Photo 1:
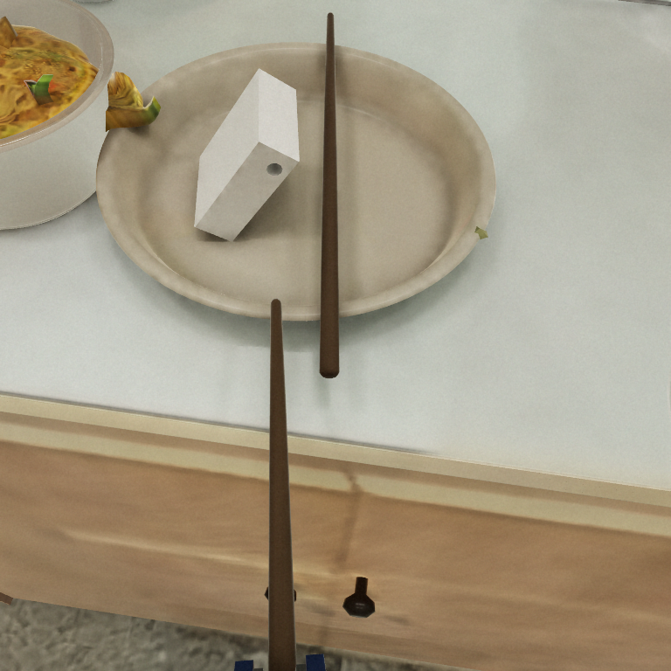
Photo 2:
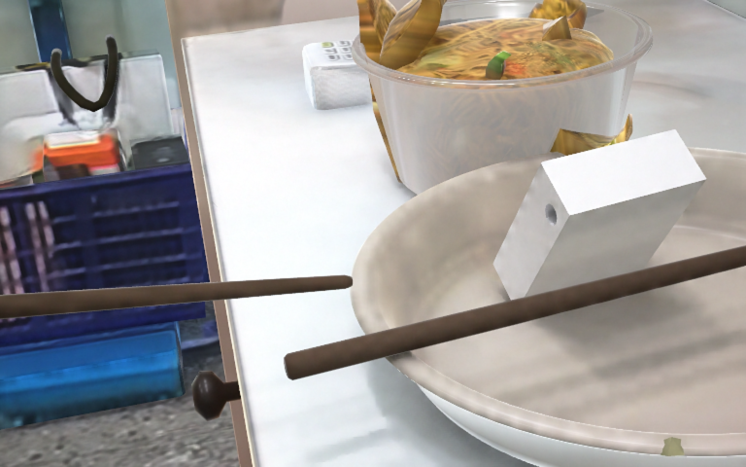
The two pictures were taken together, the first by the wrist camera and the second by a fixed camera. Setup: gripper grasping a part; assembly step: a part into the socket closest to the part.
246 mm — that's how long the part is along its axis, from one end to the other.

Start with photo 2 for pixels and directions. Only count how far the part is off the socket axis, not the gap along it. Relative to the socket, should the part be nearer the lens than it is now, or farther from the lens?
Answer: Nearer
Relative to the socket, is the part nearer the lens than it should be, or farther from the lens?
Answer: Farther
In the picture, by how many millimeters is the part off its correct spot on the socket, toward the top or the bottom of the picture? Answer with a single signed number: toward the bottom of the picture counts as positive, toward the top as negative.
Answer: +3.9 mm
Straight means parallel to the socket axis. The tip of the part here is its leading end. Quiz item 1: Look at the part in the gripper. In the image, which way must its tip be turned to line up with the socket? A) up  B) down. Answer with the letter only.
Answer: A
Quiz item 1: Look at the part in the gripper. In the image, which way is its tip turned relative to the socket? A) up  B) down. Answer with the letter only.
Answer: B
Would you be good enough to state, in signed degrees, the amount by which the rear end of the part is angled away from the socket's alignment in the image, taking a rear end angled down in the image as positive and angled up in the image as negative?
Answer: -10°
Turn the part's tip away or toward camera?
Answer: toward
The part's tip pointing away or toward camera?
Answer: away
